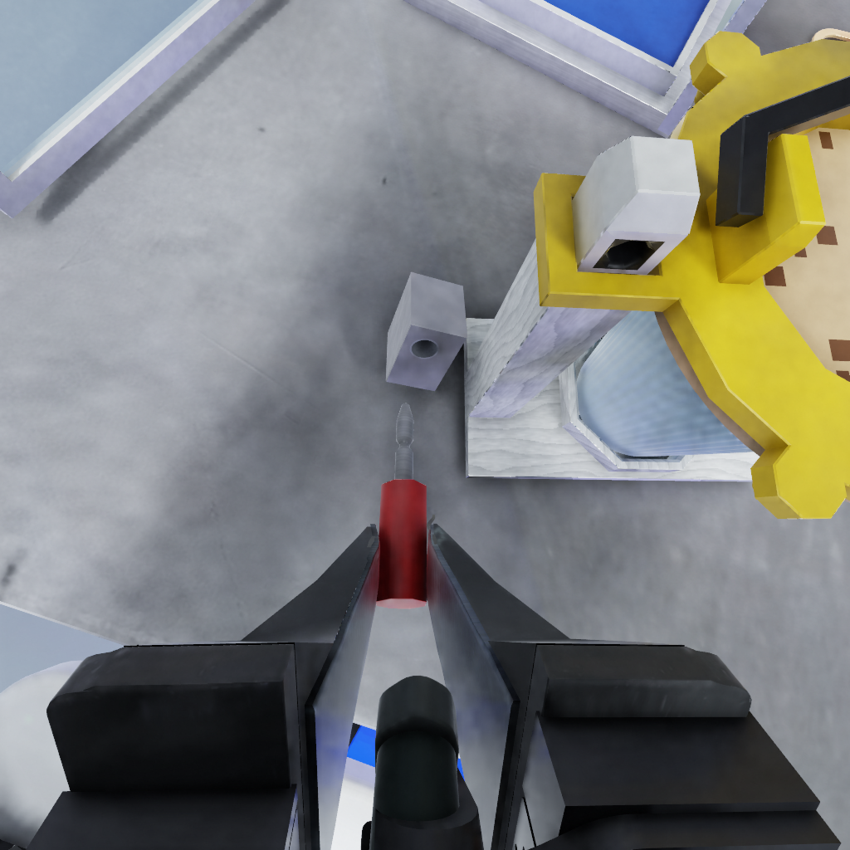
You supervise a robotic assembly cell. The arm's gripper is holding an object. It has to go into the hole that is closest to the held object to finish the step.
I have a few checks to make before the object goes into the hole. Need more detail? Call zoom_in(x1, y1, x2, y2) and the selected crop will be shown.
zoom_in(310, 300, 510, 500)
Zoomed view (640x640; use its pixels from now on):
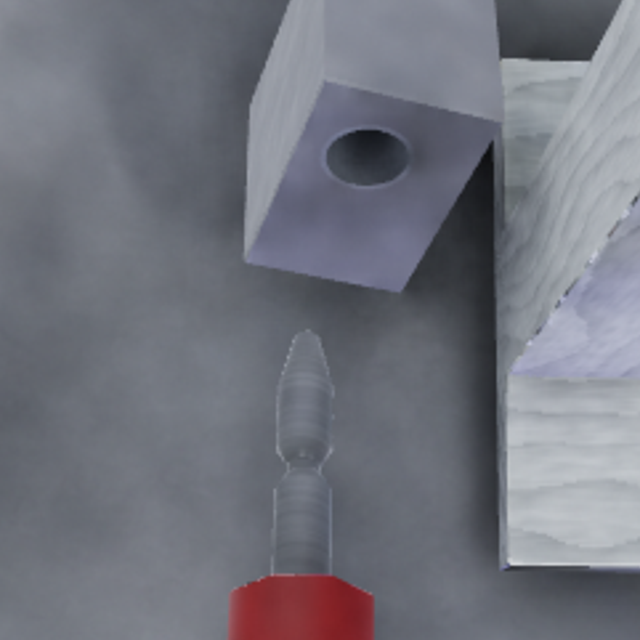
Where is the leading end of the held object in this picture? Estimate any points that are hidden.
(306, 336)
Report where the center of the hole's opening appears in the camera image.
(367, 158)
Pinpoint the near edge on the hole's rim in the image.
(367, 129)
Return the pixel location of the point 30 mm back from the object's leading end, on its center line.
(301, 583)
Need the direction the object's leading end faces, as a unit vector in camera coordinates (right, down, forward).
[0.00, -0.85, 0.53]
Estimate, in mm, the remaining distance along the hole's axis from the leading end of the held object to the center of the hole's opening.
27 mm
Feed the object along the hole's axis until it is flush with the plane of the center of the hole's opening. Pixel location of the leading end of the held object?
(308, 151)
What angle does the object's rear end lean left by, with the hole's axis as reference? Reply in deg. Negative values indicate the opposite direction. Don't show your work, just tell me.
1
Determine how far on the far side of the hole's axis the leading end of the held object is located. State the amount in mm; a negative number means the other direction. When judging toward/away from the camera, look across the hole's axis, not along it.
-1
